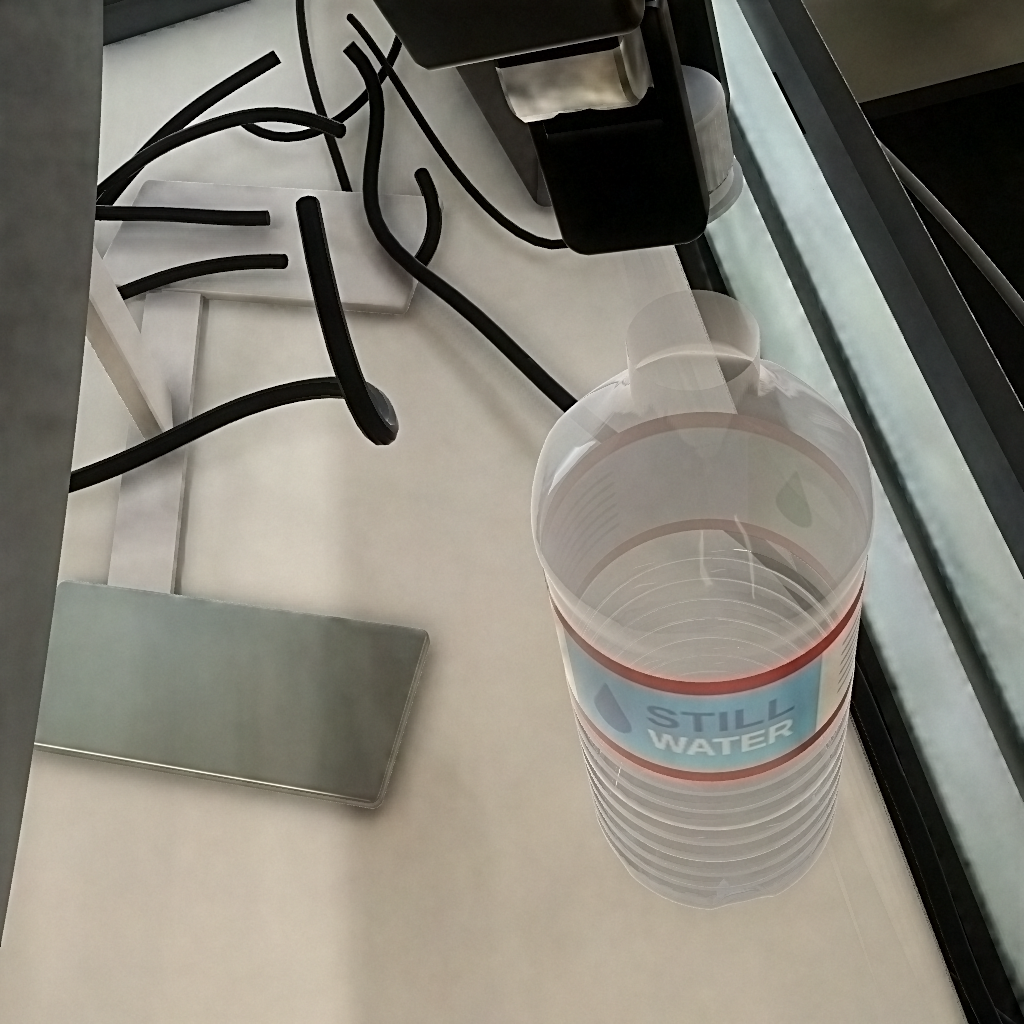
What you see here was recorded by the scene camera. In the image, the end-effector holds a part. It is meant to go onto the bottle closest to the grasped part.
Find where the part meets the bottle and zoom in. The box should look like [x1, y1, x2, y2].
[450, 50, 930, 530]
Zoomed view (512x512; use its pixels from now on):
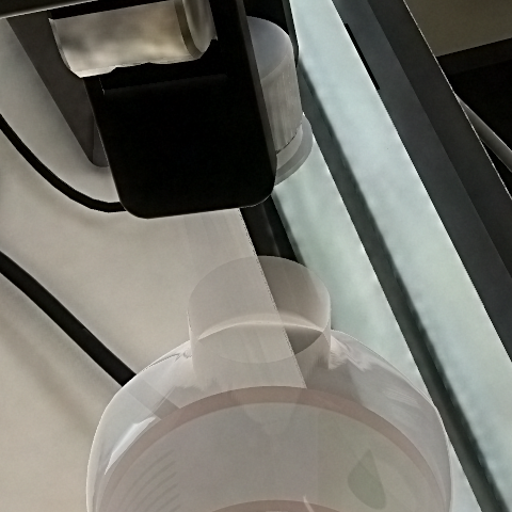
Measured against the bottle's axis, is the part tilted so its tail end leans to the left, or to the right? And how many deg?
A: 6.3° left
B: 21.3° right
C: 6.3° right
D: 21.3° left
A
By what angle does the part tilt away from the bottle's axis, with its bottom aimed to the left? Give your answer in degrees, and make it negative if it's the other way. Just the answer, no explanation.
-6.3
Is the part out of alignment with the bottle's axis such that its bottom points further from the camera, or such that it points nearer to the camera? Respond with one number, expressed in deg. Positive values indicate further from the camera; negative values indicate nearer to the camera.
-11.8
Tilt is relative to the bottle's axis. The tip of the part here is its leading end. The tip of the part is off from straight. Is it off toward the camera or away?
toward
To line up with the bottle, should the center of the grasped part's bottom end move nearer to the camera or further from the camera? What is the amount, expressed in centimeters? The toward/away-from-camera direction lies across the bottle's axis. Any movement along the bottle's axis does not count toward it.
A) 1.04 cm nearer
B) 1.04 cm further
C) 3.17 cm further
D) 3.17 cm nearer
A
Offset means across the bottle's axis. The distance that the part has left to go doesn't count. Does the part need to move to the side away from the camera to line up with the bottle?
No
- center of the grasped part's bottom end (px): (220, 156)
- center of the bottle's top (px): (260, 357)
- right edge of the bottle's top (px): (335, 352)
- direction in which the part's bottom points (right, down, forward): [0.24, 0.72, 0.66]
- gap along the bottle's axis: 3.46 cm
